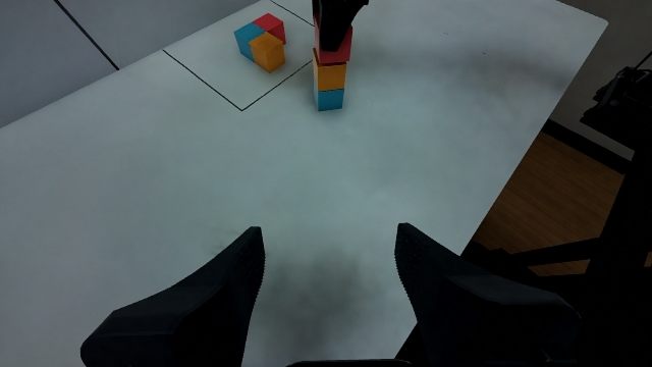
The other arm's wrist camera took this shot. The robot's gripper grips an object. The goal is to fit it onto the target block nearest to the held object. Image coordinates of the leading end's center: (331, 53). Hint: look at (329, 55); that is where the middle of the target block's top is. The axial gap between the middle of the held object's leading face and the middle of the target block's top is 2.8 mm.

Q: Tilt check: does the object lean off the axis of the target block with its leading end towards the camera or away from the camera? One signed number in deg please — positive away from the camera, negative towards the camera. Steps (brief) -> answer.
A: If it were straight, the object would be seen about 56° from end-on
It's seen about 59° from end-on
Its rear end leans 59 - 56 = 3° away from the camera, so its leading end points towards the camera
Final answer: -3
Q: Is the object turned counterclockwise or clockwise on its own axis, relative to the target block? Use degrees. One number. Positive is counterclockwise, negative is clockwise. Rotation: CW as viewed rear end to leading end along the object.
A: -1
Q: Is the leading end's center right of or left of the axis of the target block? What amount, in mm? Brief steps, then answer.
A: Leading end at (331, 53), target block at (329, 55)
Gap along the axis ≈ 2.8 mm
Pushed straight on, it lands at (331, 55)
Its miss has a component of 2.2 px right
Scale that way ≈ 0.74 px/mm
Offset = 2.2 / 0.74 = 3.0 mm
Final answer: 3.0 mm right
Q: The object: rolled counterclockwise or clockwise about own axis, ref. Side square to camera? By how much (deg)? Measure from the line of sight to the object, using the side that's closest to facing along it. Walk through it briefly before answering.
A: Across its leading end, its midline runs from (317, 55) to (346, 52)
Square to the camera, that would run from (317, 53) to (346, 54)
So it's rolled about 12° counterclockwise
Final answer: 12 deg counterclockwise
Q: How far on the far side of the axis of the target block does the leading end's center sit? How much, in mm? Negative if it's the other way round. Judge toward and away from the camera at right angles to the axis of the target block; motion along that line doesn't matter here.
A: 0.6
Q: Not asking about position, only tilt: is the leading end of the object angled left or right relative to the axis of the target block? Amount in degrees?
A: 1 deg right
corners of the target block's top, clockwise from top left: (312, 47), (340, 45), (347, 64), (317, 67)
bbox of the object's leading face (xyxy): [314, 44, 349, 64]
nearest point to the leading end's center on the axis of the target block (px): (329, 53)
